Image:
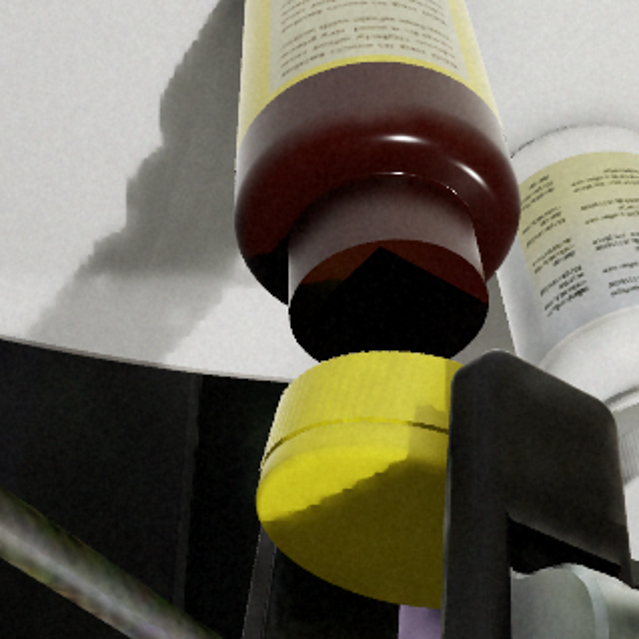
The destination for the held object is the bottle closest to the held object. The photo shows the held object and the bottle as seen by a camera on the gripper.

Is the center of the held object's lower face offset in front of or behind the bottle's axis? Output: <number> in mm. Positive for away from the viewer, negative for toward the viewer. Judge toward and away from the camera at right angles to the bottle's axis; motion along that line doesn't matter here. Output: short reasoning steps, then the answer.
Leading end at [417, 440], bottle at [389, 312]
Gap along the axis ≈ 24.1 mm
Pushed straight on, it lands at [401, 310]
Its miss has a component of 0.2 px toward the viewer
Scale that way ≈ 4.27 px/mm
Offset = 0.2 / 4.27 = 0.0 mm
=> 0.0
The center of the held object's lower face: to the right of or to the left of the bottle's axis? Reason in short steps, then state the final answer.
Leading end at [417, 440], bottle at [389, 312]
Gap along the axis ≈ 24.1 mm
Pushed straight on, it lands at [401, 310]
Its miss has a component of 11.6 px to the right
Scale that way ≈ 6.27 px/mm
Offset = 11.6 / 6.27 = 1.9 mm
=> Right
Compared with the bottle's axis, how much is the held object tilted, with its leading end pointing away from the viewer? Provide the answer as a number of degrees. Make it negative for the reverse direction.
-2
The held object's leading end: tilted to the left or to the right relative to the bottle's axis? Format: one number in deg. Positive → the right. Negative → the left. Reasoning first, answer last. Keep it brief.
Leading end at [417, 440]
10 mm back along its center line: [406, 507]
If it were straight, that would be at [426, 505]
The difference has a component of 20.0 px to the left
At about 7.59 px/mm, that's 20.0 / 7.59 = 2.6 mm
Its rear end leans asin(2.6 / 10) = 15° that way, so its leading end points to the right
=> 15
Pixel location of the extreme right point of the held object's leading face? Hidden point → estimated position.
[563, 456]
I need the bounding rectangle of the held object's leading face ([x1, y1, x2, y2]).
[278, 350, 563, 517]
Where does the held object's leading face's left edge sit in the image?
[280, 425]
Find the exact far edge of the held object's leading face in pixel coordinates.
[427, 515]
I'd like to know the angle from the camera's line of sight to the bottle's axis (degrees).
48
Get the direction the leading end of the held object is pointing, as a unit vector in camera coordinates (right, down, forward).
[0.17, -0.63, 0.76]
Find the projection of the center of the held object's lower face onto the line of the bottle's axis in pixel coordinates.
[404, 442]
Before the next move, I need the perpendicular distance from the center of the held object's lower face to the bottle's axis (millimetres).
1.9
